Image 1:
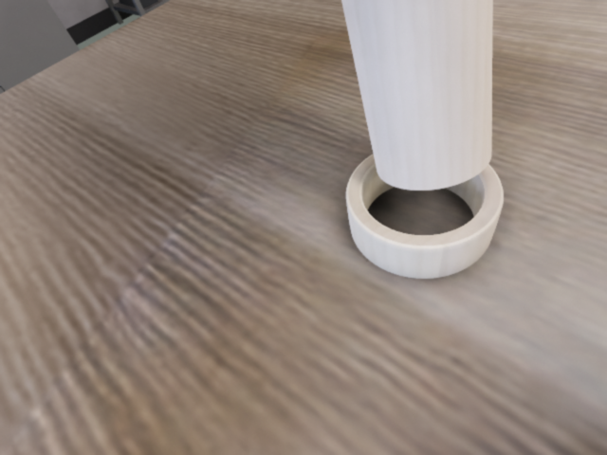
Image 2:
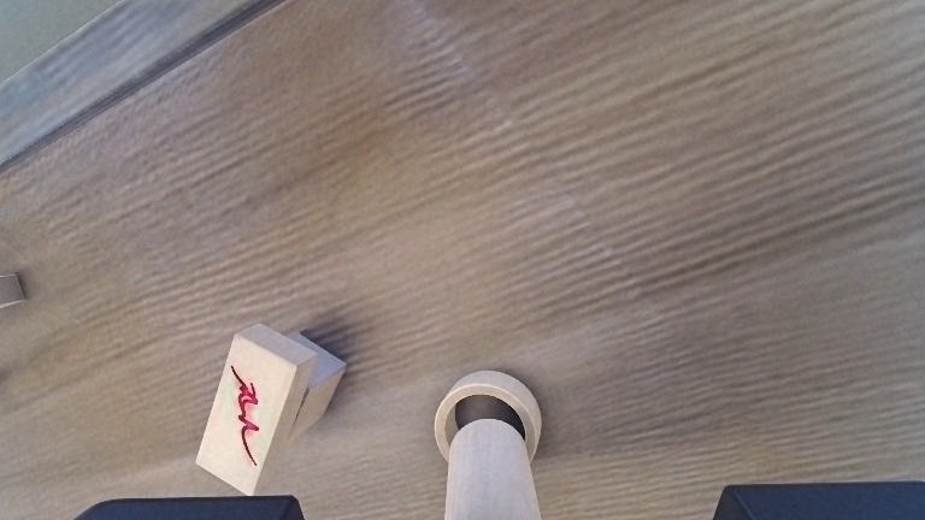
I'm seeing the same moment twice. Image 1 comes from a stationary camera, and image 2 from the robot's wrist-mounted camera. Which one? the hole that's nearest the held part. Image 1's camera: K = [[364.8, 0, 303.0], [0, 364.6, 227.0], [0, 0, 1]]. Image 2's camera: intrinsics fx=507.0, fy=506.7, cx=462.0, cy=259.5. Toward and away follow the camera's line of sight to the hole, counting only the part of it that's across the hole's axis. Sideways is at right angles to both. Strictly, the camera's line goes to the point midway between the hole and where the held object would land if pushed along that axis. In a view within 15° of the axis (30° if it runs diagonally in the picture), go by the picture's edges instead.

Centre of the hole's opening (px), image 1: (420,187)
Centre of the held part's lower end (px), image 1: (430,159)
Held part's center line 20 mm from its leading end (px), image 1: (424,88)
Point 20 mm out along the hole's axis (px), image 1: (424,128)
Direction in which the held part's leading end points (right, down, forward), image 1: [0.29, 0.76, 0.58]
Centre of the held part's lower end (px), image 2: (488,454)
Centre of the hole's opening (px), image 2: (483,434)
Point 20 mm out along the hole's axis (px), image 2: (471,460)
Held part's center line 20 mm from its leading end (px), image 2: (490,485)
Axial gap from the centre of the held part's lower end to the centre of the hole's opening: 5 mm
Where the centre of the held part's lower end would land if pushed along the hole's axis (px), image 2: (491,448)
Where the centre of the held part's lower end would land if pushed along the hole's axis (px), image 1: (429,173)
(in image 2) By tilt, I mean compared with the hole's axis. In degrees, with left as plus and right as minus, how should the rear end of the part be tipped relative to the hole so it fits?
+13.4°
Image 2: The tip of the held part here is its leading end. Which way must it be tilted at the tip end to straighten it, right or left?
right
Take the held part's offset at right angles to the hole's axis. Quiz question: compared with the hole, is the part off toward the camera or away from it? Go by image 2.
Away from it
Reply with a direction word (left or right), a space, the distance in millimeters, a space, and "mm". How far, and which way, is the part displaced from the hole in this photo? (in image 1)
right 2 mm
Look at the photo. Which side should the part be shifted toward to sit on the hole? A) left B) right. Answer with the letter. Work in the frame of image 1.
A
